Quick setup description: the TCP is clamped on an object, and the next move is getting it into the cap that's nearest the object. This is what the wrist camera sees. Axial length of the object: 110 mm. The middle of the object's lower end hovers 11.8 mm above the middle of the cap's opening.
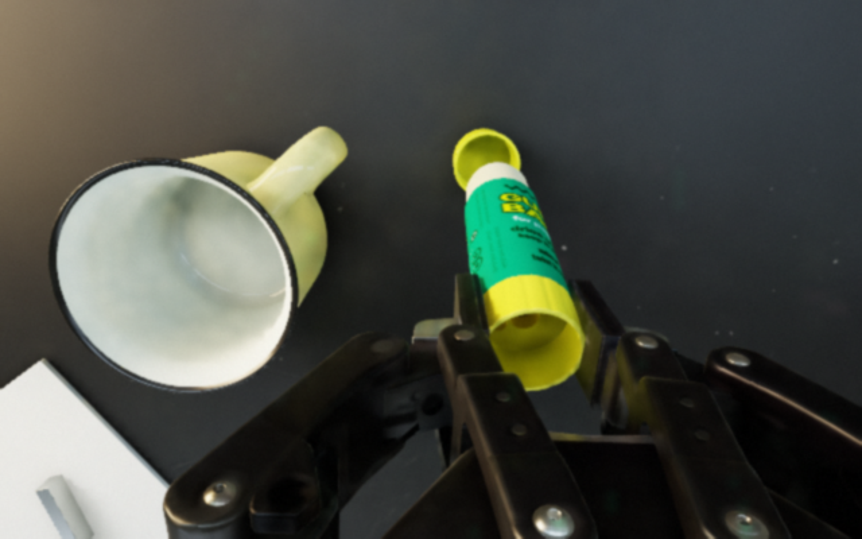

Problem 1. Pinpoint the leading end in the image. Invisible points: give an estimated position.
(495, 188)

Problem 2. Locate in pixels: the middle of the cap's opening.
(486, 165)

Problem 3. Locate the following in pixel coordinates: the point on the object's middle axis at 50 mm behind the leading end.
(508, 243)

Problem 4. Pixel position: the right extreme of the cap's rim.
(517, 165)

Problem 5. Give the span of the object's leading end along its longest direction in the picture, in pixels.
56 px

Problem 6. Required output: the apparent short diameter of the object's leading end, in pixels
51 px

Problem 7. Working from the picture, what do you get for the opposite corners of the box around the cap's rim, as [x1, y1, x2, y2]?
[457, 134, 517, 195]

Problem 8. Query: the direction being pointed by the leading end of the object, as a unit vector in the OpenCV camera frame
[0.01, -0.53, 0.85]

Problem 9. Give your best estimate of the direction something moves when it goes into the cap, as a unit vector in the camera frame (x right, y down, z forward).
[0.02, -0.30, 0.95]

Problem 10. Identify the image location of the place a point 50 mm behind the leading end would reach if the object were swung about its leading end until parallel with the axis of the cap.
(508, 210)

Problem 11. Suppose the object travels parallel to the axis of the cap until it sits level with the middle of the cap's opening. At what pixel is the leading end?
(493, 184)

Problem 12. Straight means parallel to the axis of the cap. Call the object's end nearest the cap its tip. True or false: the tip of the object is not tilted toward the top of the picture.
False

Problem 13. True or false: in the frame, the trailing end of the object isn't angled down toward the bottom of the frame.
False

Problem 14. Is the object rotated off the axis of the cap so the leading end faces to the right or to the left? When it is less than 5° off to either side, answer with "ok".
ok

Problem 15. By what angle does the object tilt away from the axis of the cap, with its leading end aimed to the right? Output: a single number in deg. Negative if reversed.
-1

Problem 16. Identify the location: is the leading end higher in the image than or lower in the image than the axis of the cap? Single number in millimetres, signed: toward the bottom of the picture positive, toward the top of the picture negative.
8.5

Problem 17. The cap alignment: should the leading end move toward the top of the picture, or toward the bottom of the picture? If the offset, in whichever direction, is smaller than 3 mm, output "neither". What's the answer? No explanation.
up
